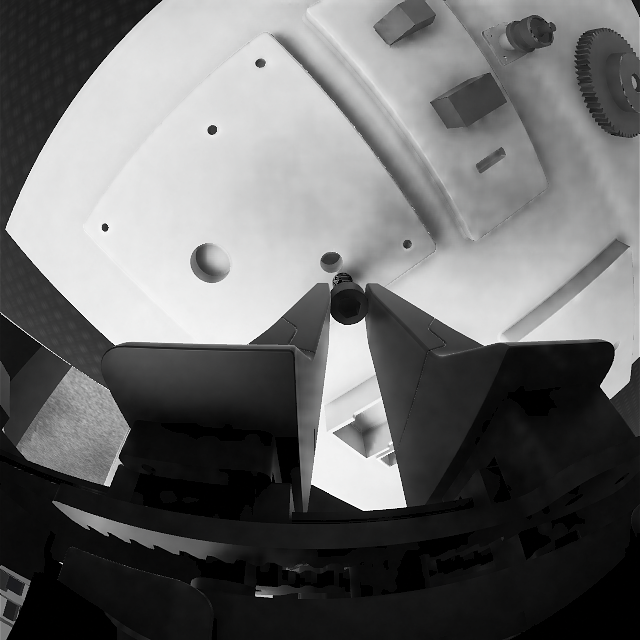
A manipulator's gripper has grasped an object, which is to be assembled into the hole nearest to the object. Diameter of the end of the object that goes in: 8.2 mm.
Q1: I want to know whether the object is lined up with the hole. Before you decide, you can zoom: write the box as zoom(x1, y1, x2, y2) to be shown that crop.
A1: zoom(270, 210, 390, 330)
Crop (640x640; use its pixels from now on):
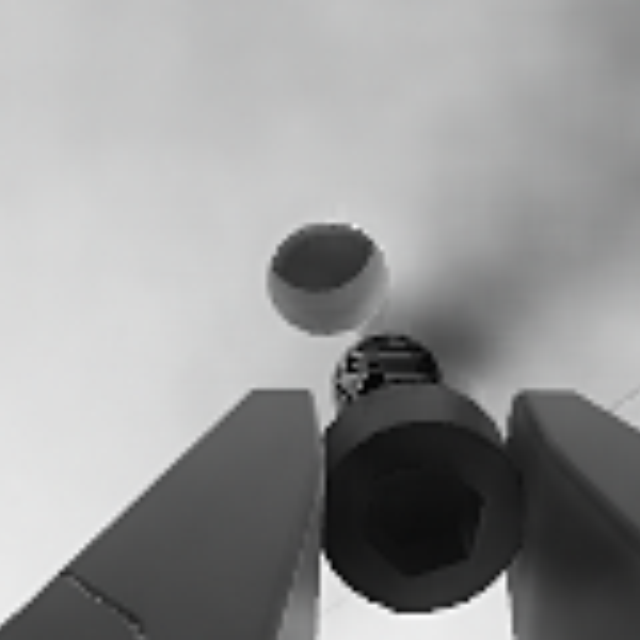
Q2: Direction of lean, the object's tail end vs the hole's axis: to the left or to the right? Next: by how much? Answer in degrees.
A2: Left, 1°
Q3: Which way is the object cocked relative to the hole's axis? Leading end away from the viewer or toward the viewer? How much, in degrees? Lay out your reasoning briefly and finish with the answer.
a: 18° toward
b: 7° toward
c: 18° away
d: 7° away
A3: If it were straight, the object would be seen about 25° from end-on
It's seen about 18° from end-on
Its tail end leans 25 - 18 = 7° toward the viewer, so its leading end points away from the viewer
Answer: d
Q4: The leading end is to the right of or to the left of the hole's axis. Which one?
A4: Right
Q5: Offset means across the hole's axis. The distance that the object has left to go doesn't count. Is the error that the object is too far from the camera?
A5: Yes
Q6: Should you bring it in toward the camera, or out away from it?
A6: In toward the camera
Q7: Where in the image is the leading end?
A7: x=385, y=383
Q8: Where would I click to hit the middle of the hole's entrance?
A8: x=329, y=279
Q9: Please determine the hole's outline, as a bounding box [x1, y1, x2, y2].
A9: [269, 223, 387, 334]
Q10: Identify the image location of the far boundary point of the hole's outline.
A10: x=344, y=332
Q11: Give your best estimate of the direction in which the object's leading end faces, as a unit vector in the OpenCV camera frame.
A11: [-0.02, -0.41, 0.91]
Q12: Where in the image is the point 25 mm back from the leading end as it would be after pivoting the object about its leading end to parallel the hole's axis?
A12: x=433, y=542
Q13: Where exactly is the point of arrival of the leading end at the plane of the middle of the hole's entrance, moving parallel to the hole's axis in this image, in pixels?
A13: x=383, y=374
